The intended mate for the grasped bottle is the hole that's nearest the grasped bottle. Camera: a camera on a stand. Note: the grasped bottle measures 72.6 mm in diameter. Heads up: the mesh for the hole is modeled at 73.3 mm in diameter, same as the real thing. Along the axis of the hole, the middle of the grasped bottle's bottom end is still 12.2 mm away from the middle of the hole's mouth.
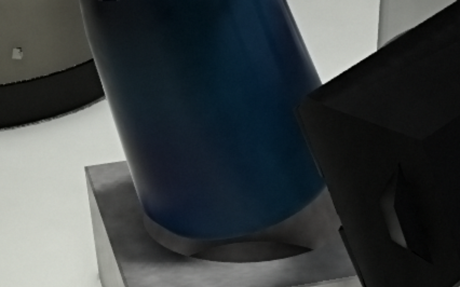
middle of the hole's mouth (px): [249, 210]
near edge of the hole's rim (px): [252, 262]
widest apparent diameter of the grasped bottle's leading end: 199 px
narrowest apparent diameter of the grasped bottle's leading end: 104 px
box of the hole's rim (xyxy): [143, 165, 354, 262]
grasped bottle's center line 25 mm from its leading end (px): [222, 117]
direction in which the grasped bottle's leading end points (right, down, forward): [0.28, 0.72, 0.63]
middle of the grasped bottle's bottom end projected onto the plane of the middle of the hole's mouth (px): [247, 210]
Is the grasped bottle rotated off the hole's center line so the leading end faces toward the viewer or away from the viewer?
away
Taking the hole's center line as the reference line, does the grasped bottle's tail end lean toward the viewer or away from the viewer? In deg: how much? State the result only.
7 degrees toward
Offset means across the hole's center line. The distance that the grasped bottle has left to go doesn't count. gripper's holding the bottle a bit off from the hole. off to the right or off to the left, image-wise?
to the left
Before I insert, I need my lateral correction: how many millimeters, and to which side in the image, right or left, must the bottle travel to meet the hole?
0.6 mm, right
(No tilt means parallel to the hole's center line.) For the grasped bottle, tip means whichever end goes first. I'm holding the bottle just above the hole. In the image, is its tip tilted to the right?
Yes
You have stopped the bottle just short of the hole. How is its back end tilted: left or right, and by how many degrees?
Left, 15°
